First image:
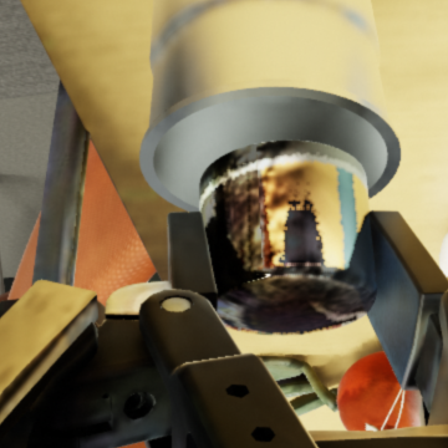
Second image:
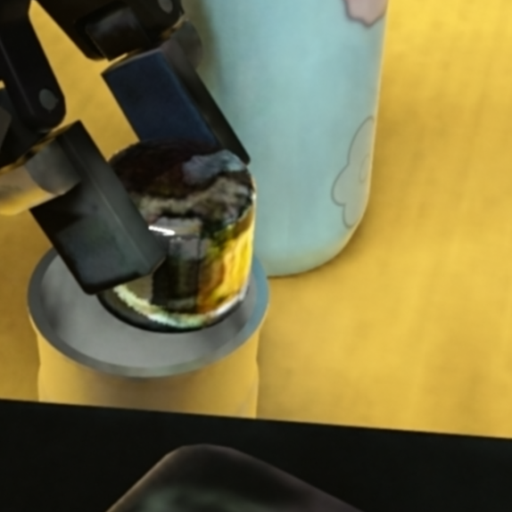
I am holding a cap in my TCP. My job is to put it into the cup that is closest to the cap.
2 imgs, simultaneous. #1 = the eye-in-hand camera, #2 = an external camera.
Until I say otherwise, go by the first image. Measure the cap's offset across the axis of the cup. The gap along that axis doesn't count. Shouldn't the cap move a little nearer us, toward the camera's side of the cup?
Yes
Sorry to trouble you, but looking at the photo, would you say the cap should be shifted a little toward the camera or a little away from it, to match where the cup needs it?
toward
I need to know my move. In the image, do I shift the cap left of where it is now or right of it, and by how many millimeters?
Left of it, 2.6 mm
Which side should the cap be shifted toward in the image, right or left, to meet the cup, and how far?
Left, 2.6 mm
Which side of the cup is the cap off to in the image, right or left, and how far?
Right, 2.6 mm
